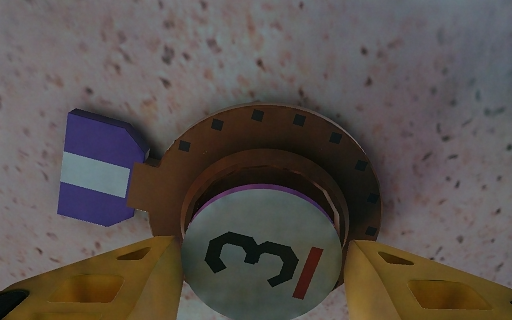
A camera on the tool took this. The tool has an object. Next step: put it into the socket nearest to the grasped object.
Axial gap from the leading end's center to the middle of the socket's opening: 12.5 mm
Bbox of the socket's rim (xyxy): [191, 167, 337, 291]
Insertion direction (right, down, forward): [0.02, -0.38, 0.92]
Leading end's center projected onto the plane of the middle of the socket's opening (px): (261, 227)
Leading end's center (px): (261, 253)
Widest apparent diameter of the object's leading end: 156 px
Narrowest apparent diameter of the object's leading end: 131 px
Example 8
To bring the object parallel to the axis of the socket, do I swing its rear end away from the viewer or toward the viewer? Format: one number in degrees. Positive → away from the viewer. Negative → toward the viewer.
1.1
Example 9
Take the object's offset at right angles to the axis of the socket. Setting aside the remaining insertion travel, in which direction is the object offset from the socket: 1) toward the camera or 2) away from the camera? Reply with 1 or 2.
1
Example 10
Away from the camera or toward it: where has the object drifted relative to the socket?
Toward it
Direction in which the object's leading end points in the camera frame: [0.02, -0.37, 0.93]
